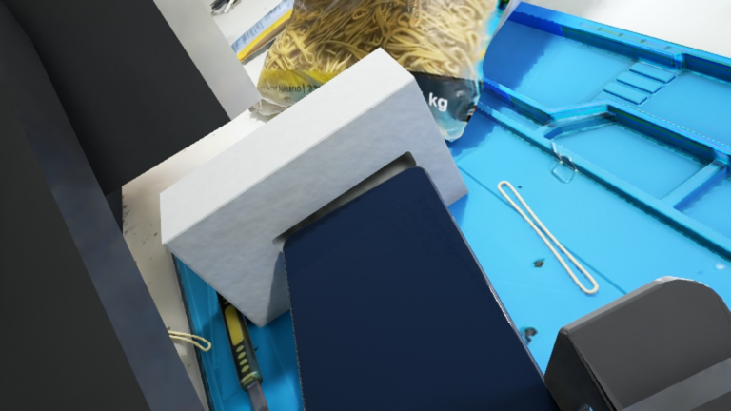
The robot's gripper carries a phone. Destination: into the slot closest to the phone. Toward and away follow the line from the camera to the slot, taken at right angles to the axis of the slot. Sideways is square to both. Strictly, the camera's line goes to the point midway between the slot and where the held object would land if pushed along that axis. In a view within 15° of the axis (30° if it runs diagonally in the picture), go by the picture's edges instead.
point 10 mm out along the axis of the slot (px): (352, 216)
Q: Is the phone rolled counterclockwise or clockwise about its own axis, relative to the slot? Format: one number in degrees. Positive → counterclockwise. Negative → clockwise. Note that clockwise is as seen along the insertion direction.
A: 0
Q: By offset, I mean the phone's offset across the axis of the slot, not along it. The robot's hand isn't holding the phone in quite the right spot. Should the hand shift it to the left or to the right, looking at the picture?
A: It should shift it to the left.
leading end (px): (353, 205)
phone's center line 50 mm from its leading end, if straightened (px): (393, 275)
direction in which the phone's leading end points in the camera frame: [-0.21, -0.59, 0.78]
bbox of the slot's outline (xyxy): [271, 154, 416, 252]
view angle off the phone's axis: 38°
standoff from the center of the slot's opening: 10.1 mm
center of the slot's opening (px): (346, 204)
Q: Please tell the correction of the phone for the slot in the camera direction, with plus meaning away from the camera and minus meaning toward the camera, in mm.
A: +5.4 mm
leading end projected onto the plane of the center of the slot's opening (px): (346, 194)
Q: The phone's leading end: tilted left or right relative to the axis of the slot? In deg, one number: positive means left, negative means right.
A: -7
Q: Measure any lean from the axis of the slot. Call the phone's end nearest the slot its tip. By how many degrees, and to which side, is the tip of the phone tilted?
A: 7° to the right
